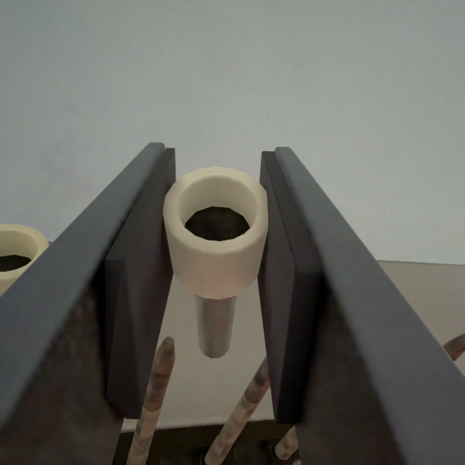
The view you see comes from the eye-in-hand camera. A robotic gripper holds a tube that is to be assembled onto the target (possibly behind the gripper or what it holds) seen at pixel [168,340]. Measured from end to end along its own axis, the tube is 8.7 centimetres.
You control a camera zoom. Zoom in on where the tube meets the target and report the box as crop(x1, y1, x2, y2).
crop(130, 240, 290, 400)
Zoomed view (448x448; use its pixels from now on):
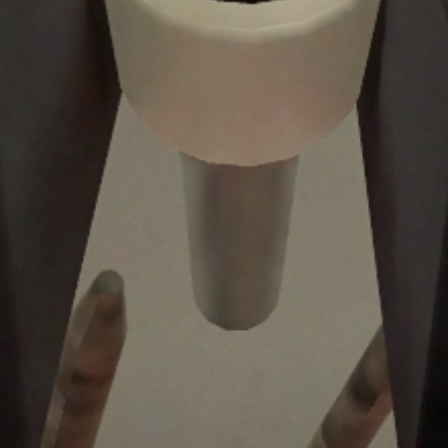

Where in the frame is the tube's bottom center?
[236, 286]

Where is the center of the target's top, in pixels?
[109, 282]

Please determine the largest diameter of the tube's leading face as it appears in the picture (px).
89 px

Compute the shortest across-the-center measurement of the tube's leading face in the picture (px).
86 px

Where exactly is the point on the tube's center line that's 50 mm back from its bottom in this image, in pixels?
[240, 130]

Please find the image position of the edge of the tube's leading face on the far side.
[247, 244]

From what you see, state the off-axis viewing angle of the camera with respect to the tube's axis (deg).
17 degrees

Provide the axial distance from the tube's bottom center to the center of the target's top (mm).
5 mm

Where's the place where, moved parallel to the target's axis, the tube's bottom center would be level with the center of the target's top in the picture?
[228, 305]

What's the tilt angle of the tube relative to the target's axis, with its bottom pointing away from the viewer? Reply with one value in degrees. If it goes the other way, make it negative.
18

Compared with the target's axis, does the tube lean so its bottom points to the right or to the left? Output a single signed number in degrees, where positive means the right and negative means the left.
8
